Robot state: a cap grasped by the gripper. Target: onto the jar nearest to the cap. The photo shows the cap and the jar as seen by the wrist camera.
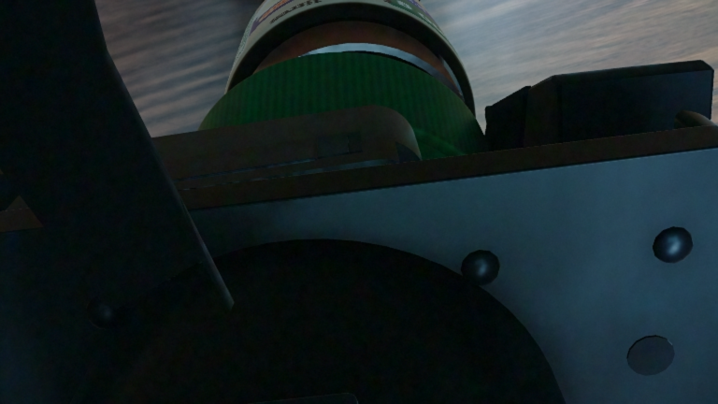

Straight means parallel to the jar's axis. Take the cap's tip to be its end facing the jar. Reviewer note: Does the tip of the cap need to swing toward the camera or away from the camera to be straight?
The tip needs to swing 12° away from the camera.
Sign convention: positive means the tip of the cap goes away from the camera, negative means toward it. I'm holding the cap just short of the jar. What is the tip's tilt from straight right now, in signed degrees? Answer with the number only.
-12
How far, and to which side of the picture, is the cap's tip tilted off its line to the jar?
2° to the right
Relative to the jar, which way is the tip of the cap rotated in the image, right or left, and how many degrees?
Right, 2 degrees
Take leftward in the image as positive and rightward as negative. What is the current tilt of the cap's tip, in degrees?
-2°
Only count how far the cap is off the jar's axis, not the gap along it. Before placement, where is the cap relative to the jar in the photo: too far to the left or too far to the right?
It's too far to the left.
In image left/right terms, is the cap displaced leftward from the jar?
Yes
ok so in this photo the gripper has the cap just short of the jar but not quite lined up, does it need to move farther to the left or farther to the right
farther to the right
